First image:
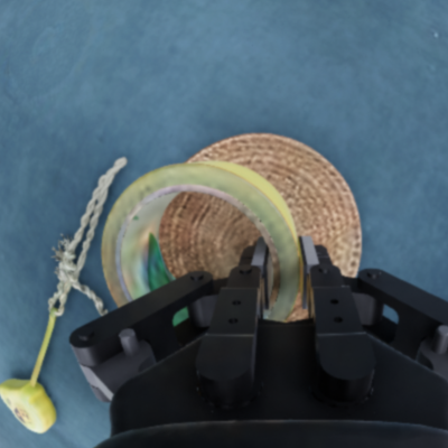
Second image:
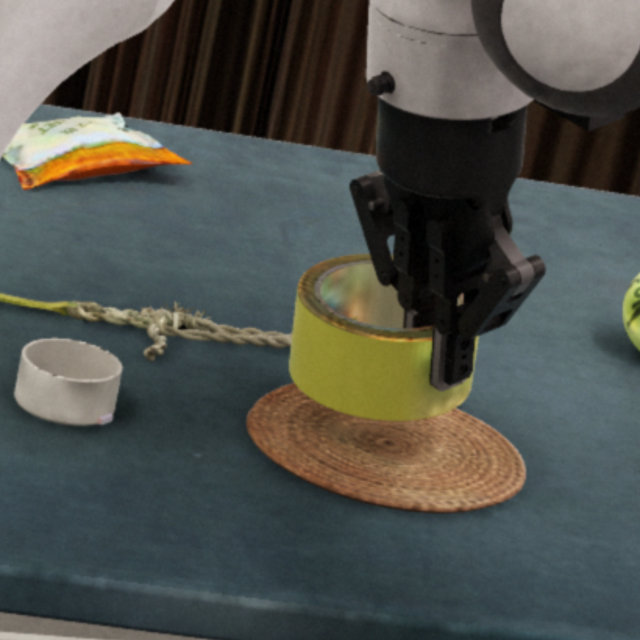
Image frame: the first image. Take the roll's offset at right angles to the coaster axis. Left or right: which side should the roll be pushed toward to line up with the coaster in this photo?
right
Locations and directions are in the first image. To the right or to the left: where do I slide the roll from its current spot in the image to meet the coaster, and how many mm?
To the right, 19.7 mm
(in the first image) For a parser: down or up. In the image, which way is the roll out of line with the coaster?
up
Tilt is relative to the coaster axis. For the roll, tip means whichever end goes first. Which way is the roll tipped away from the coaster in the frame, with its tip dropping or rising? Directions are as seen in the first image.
rising
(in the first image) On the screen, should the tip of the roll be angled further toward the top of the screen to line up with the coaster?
No
